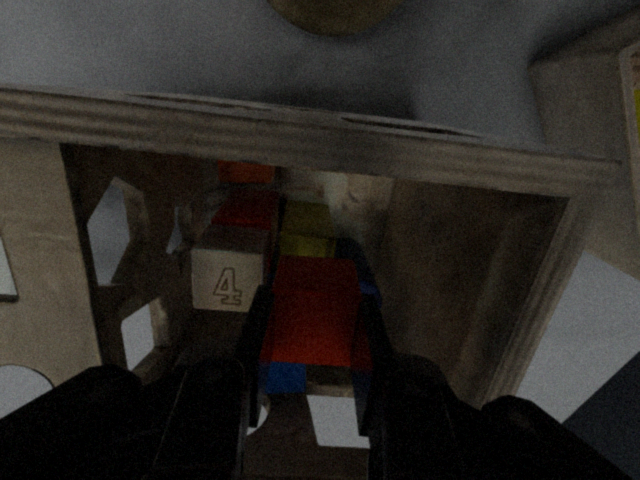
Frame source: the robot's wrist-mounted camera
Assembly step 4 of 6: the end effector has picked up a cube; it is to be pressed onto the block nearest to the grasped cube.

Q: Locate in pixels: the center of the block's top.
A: [305, 260]
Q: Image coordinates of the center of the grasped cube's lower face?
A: [315, 288]
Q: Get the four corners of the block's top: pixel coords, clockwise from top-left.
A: [280, 232], [337, 238], [329, 286], [275, 281]
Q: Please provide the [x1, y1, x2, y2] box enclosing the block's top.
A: [275, 232, 337, 286]
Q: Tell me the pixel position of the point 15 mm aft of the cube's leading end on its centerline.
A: [314, 309]
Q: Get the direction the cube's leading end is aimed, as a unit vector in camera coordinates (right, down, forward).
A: [0.01, -0.39, 0.92]
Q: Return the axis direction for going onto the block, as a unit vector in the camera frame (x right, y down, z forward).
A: [-0.04, -0.40, 0.92]
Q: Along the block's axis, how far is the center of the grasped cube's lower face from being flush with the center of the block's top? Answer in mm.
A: 34.7 mm
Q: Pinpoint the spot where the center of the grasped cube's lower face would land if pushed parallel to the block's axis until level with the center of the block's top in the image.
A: [313, 250]
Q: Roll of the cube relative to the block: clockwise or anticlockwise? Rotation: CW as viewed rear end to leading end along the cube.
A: Anticlockwise
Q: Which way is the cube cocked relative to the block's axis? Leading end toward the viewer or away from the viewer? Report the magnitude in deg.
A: 1 degree away
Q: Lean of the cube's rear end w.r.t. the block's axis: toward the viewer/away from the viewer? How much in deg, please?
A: 1 degree toward
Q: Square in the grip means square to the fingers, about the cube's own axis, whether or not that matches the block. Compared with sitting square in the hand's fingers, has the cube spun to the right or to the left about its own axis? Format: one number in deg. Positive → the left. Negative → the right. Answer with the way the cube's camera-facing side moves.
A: 1
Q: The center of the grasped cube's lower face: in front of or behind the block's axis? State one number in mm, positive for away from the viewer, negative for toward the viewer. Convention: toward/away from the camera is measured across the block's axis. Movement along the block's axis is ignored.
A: -5.3
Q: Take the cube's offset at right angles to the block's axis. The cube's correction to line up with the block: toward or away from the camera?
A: Away
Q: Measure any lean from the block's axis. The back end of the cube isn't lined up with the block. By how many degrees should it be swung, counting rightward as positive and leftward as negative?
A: +3°
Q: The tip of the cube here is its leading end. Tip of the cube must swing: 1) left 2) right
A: 1
